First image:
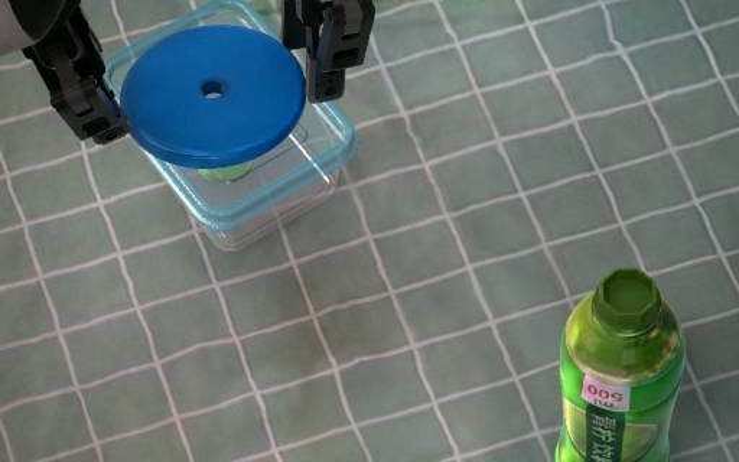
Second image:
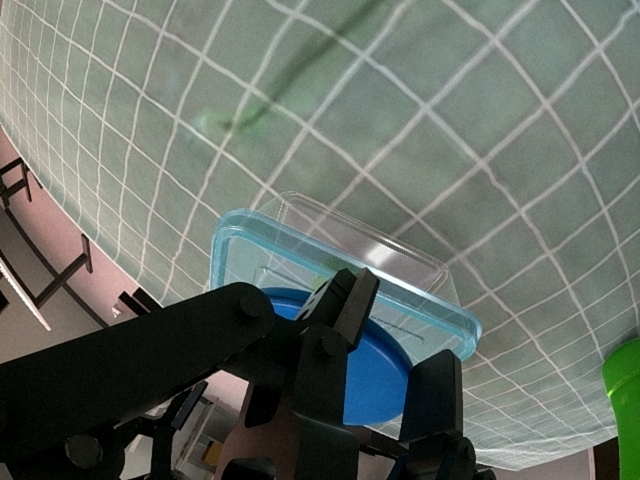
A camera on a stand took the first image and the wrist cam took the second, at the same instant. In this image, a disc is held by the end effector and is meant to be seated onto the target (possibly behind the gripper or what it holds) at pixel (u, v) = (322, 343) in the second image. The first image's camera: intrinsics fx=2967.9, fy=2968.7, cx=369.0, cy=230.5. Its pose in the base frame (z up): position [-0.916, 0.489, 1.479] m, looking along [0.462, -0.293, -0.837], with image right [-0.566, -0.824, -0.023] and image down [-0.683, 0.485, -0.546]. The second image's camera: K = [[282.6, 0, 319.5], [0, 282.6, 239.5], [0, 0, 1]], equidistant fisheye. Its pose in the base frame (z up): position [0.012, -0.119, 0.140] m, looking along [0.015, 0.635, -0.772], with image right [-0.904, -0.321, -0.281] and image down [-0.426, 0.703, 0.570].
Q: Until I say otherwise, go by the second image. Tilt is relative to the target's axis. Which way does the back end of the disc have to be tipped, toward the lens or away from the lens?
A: Away from the lens

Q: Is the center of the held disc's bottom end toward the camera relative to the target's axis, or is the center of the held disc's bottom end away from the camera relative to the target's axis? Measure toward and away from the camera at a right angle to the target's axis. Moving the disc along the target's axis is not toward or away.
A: Away

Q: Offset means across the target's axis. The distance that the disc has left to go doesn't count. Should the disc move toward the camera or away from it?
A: toward

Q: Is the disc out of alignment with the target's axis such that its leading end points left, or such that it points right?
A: Right

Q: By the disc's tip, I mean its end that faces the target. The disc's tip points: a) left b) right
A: b
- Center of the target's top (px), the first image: [225, 102]
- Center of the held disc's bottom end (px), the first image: [214, 101]
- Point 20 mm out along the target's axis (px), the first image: [223, 82]
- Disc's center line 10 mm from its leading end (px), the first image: [212, 90]
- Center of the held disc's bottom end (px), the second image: [315, 363]
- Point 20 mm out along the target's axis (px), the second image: [311, 375]
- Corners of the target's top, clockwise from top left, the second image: [212, 212], [492, 342], [384, 408], [206, 330]
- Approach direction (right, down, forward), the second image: [0.28, -0.57, 0.77]
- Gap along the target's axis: 0.0084 m
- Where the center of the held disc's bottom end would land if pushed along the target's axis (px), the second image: [319, 350]
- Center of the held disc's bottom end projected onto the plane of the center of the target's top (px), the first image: [215, 110]
